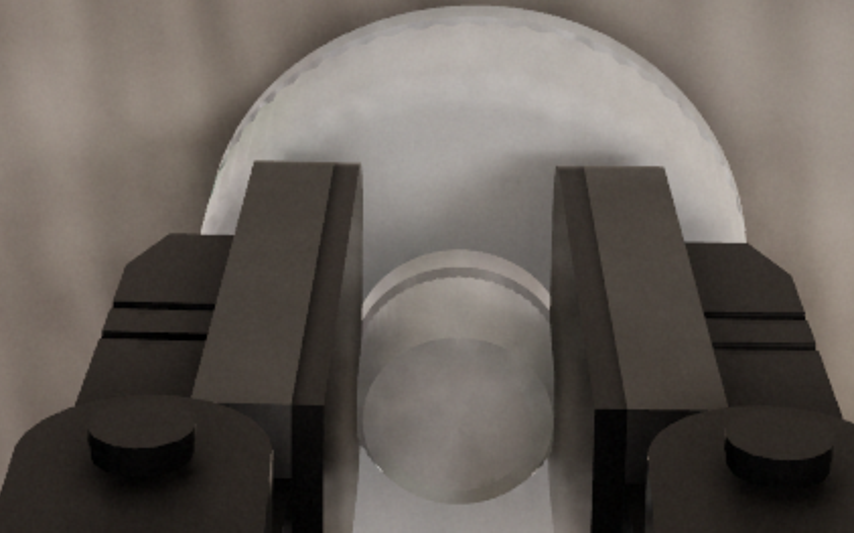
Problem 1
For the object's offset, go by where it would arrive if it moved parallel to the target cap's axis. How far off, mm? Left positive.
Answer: 1 mm
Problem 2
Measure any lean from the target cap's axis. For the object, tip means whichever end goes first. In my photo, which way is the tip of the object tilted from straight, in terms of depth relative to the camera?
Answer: Away from the camera
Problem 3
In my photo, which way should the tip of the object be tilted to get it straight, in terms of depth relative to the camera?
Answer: Toward the camera
